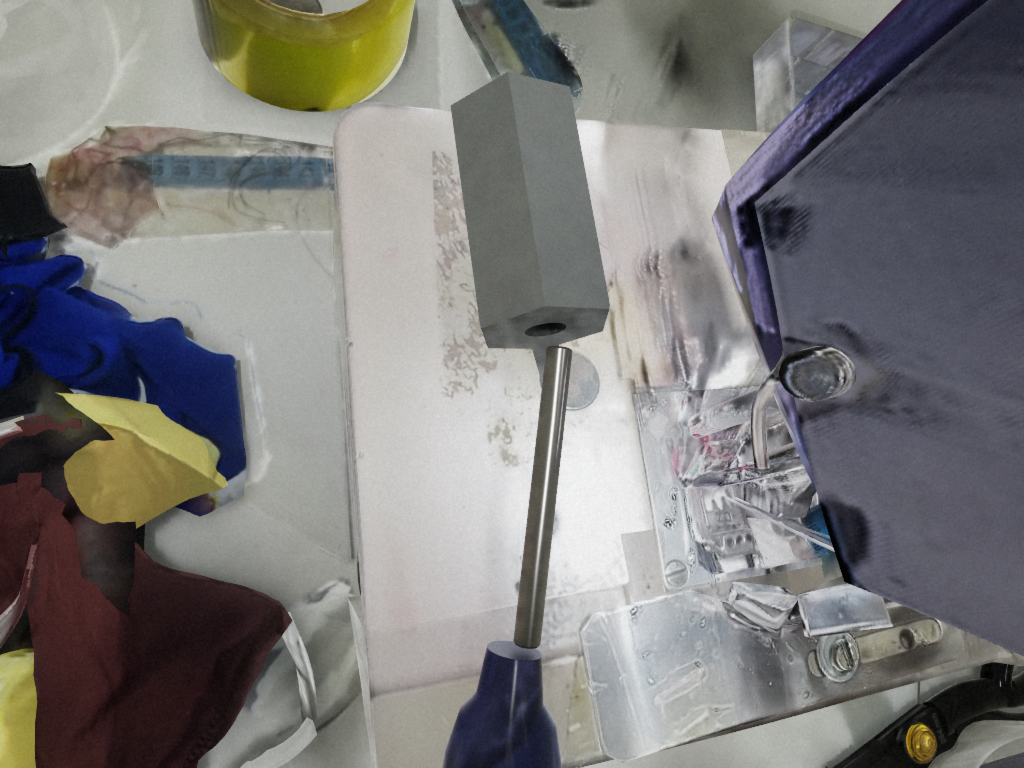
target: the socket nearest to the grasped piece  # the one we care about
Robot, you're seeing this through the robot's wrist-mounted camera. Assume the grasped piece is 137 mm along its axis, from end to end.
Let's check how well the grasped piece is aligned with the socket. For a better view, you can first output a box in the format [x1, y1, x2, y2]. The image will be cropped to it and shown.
[450, 290, 690, 530]
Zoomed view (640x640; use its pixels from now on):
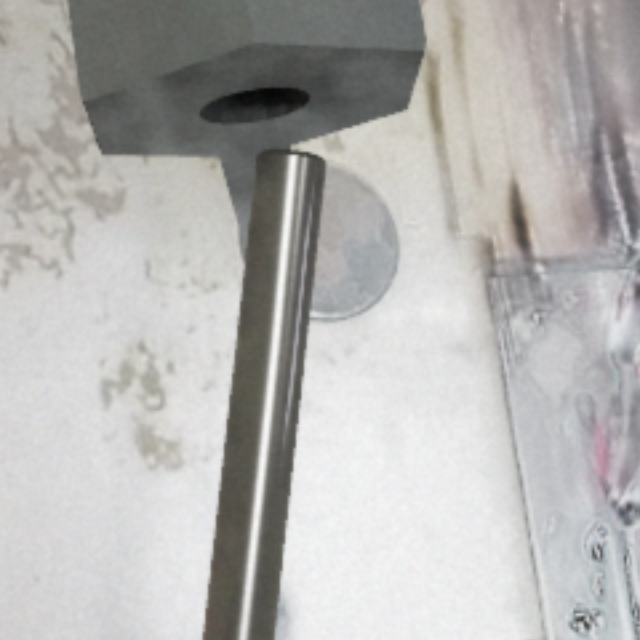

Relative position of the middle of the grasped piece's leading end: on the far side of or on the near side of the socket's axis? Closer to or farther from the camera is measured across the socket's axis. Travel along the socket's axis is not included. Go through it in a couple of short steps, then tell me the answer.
Leading end at (292, 153), socket at (254, 106)
Gap along the axis ≈ 2.8 mm
Pushed straight in, it lands at (285, 114)
Its miss has a component of 13.0 px to the far side
Scale that way ≈ 4.39 px/mm
Offset = 13.0 / 4.39 = 3.0 mm
Answer: Far side

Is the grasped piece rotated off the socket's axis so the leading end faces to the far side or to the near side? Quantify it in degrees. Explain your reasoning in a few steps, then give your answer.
If it were straight, the grasped piece would be seen about 75° from end-on
It's seen about 82° from end-on
Its back end leans 82 - 75 = 7° to the far side, so its leading end points to the near side
Answer: Near side, 7 deg

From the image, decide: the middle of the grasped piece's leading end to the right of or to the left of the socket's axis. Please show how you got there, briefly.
Leading end at (292, 153), socket at (254, 106)
Gap along the axis ≈ 2.8 mm
Pushed straight in, it lands at (285, 114)
Its miss has a component of 29.3 px right
Scale that way ≈ 15.02 px/mm
Offset = 29.3 / 15.02 = 2.0 mm
Answer: Right

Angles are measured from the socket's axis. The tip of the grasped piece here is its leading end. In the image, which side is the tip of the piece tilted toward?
Right

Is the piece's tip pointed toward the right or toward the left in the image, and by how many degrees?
Toward the right, 15°
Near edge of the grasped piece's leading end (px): (290, 148)
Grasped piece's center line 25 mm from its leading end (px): (254, 527)
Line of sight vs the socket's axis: 73 deg
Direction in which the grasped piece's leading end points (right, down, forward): [0.10, -0.99, 0.08]
